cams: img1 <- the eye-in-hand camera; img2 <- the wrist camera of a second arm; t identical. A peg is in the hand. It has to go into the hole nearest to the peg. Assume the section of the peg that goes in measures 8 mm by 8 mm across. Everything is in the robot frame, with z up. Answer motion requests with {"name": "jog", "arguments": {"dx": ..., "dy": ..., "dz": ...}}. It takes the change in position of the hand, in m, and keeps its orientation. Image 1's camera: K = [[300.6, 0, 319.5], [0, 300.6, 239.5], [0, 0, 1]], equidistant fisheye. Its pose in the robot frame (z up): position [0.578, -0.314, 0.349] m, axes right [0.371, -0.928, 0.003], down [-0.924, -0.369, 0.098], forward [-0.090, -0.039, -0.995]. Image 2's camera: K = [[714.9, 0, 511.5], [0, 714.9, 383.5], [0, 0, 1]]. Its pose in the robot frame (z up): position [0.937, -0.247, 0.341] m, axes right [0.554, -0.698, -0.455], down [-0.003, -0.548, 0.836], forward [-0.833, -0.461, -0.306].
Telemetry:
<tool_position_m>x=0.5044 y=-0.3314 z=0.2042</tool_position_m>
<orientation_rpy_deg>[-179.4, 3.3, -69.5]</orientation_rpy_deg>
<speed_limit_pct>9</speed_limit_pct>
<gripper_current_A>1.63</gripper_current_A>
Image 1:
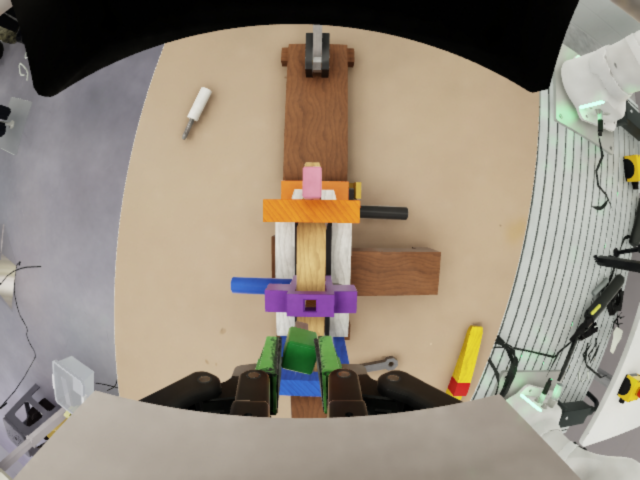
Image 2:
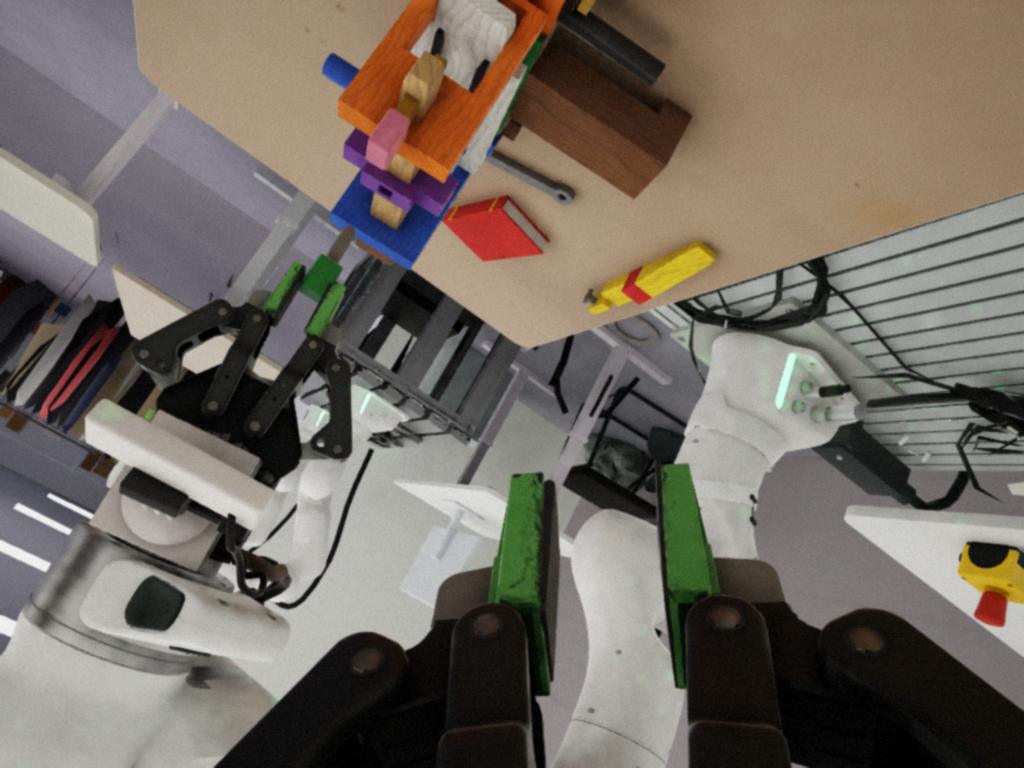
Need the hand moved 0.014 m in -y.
{"name": "jog", "arguments": {"dx": 0.0000, "dy": -0.0140, "dz": 0.0000}}
